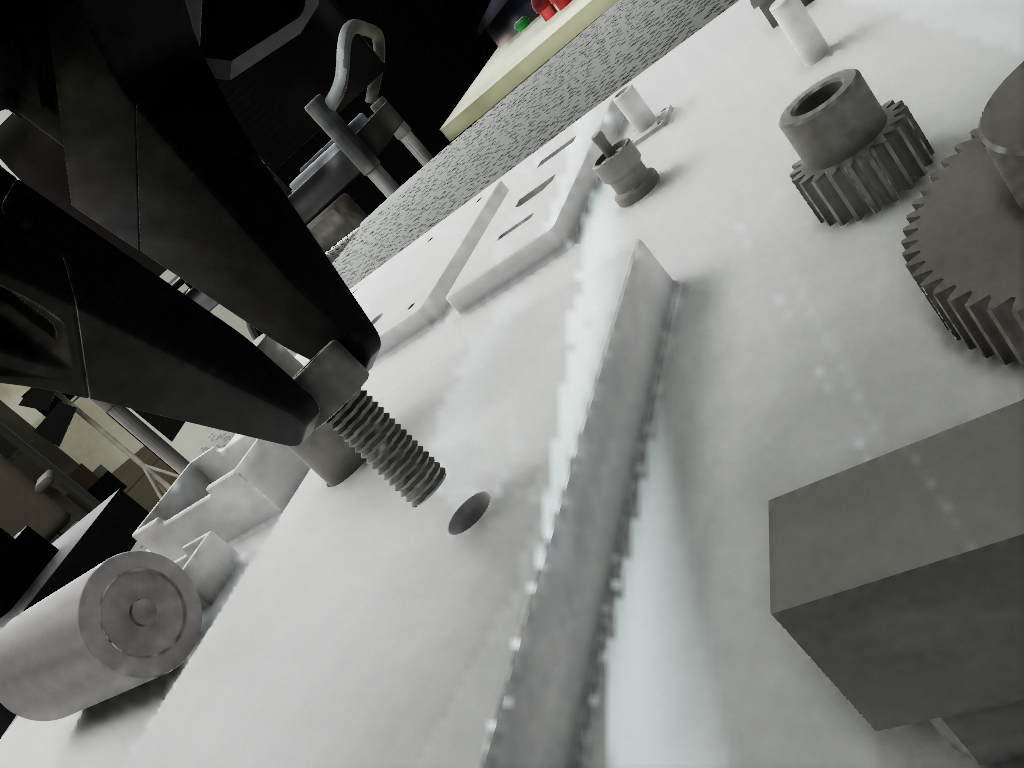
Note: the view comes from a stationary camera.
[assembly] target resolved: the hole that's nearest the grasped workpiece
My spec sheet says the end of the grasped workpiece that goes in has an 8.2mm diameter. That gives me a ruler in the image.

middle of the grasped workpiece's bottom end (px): (430, 489)
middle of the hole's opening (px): (468, 512)
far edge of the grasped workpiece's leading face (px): (426, 485)
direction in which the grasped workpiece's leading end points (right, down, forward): [0.68, 0.71, 0.20]
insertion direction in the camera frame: [0.64, 0.69, 0.34]
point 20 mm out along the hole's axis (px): (385, 430)
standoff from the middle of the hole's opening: 7 mm
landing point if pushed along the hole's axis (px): (459, 517)
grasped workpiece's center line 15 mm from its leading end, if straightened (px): (366, 427)
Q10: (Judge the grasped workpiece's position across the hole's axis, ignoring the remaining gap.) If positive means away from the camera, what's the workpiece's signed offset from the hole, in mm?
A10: +1 mm
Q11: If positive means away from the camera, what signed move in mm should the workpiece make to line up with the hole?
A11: -1 mm
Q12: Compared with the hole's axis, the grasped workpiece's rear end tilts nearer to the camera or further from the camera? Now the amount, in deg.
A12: further, 8°
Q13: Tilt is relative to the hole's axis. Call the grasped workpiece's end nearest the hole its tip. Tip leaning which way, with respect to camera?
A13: Toward the camera.
